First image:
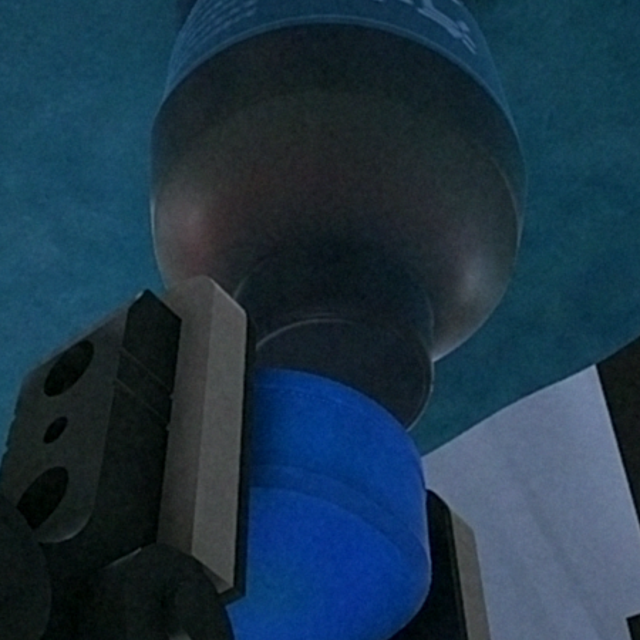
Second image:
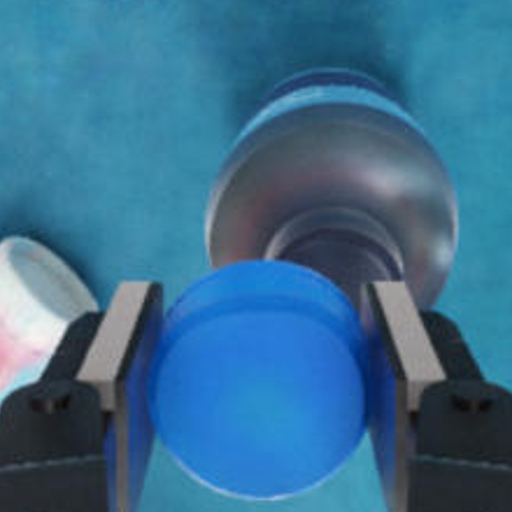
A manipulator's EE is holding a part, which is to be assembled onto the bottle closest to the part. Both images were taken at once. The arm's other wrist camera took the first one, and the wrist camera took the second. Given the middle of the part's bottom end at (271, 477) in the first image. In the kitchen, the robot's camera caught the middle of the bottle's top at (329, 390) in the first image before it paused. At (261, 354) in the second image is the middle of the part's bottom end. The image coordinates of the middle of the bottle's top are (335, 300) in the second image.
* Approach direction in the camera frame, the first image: [0.06, -0.62, 0.78]
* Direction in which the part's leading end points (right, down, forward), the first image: [0.03, -0.66, 0.75]
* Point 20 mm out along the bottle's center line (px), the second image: (339, 346)
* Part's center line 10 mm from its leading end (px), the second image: (262, 384)
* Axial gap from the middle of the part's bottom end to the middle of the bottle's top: 27.2 mm
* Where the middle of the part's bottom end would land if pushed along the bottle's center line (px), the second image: (268, 291)
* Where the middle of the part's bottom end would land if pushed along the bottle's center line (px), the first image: (278, 324)
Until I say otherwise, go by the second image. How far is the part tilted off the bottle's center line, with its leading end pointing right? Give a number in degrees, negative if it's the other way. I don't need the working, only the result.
-3
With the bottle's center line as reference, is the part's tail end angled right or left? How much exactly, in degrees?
3 degrees right
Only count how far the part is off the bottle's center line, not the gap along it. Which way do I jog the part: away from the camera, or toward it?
away
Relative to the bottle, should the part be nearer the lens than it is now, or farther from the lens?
Farther
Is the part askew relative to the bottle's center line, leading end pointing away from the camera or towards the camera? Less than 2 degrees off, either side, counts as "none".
none
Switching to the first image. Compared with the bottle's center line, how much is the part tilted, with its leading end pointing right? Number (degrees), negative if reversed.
-2
